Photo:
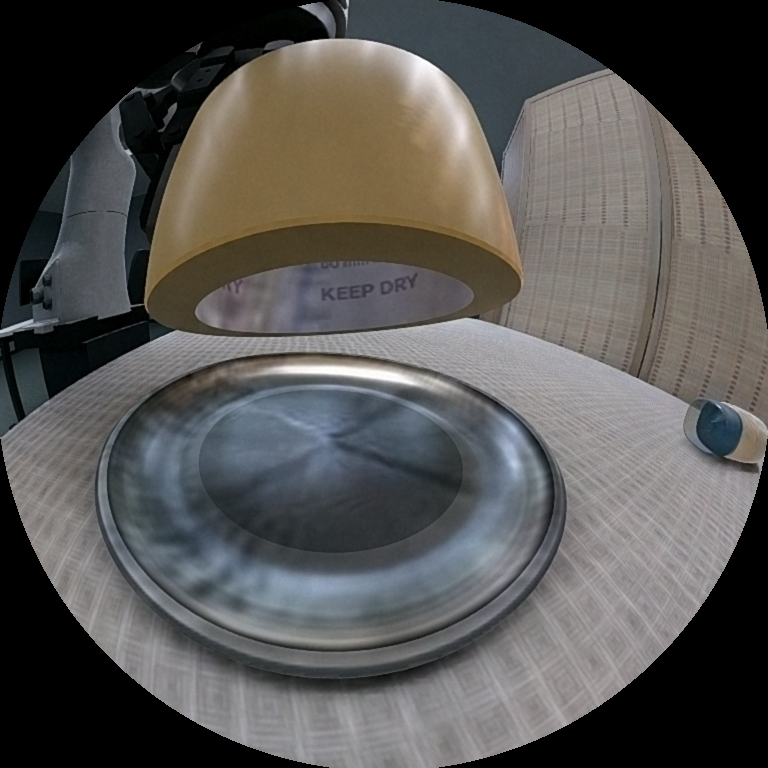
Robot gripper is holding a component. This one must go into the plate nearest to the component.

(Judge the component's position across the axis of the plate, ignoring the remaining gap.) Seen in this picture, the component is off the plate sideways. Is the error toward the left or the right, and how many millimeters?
Toward the left, 1.2 mm

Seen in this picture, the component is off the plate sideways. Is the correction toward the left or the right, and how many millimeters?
Toward the right, 1.2 mm

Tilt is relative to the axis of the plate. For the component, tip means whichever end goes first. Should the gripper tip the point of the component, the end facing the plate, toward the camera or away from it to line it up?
Away from it

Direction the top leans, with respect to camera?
Away from the camera.

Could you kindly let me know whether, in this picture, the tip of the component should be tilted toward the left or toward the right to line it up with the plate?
The tip should be tilted toward the left.
